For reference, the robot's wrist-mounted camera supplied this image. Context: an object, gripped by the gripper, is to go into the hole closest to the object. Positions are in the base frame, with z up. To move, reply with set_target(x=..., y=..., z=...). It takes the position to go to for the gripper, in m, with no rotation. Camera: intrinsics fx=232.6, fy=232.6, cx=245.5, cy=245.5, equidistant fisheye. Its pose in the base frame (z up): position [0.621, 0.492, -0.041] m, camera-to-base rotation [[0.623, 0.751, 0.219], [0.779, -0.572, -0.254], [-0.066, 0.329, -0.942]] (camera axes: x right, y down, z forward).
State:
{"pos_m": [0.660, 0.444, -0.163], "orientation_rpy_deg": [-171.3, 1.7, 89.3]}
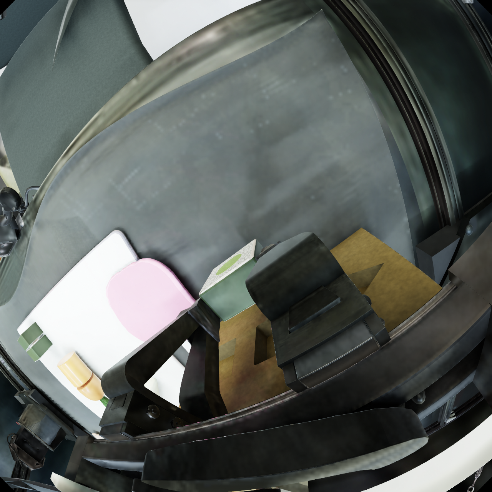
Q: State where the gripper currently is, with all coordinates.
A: [0.660, 0.444, -0.163]

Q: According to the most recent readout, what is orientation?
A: [-171.3, 1.7, 89.3]

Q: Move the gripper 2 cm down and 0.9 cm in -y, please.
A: set_target(x=0.660, y=0.435, z=-0.183)

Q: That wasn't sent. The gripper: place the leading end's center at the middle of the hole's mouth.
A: set_target(x=0.690, y=0.443, z=-0.154)
